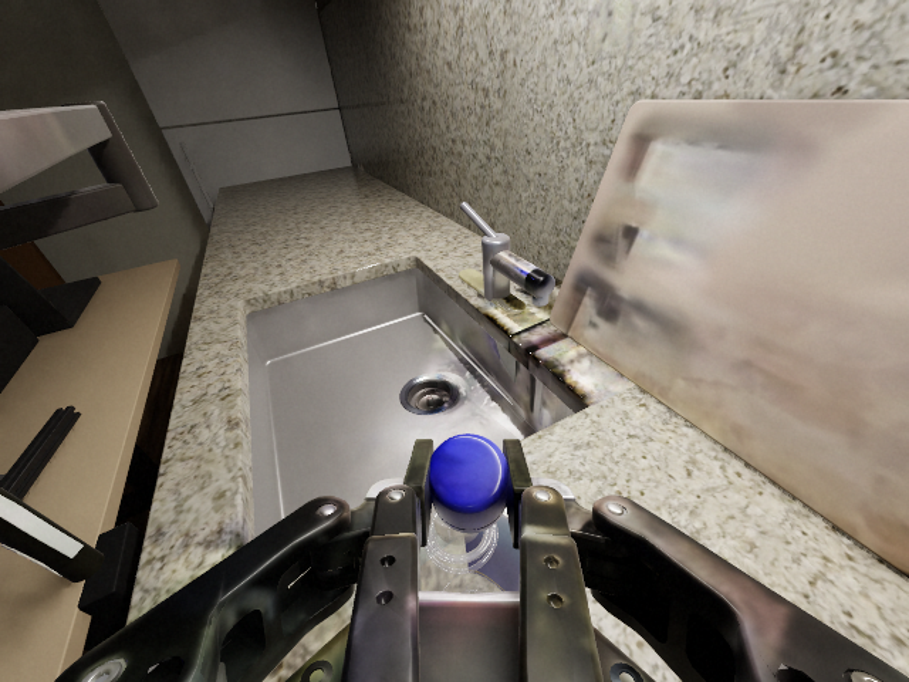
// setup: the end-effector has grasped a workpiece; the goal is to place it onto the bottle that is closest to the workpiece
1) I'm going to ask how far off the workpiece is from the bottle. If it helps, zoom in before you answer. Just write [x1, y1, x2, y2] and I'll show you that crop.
[410, 420, 560, 570]
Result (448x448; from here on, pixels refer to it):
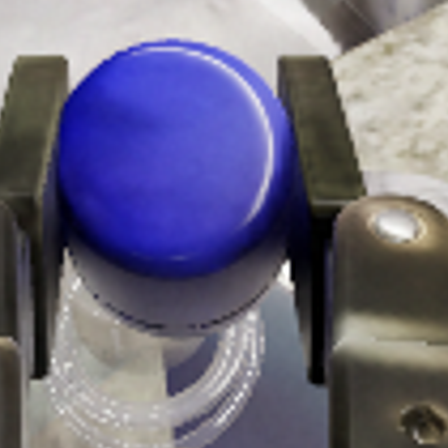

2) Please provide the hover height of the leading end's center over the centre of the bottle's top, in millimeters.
8.7

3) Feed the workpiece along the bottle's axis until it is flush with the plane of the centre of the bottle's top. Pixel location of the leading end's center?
(181, 251)

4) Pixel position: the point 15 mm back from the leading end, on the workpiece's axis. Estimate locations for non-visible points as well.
(173, 169)

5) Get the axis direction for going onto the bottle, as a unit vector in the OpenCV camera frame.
[0.08, 0.81, 0.59]

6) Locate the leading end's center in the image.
(177, 216)

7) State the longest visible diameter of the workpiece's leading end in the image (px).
231

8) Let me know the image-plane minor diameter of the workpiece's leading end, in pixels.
227

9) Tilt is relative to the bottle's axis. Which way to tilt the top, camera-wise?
Away from the camera.

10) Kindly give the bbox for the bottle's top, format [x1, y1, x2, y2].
[45, 162, 224, 332]

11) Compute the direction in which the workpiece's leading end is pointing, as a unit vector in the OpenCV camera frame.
[0.07, 0.70, 0.71]

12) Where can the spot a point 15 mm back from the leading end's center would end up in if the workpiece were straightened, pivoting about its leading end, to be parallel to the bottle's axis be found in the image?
(171, 150)

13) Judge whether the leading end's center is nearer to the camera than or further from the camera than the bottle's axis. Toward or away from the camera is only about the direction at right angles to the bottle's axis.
nearer

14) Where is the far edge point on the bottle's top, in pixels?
(126, 162)

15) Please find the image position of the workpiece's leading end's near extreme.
(194, 339)

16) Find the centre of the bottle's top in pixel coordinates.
(134, 241)
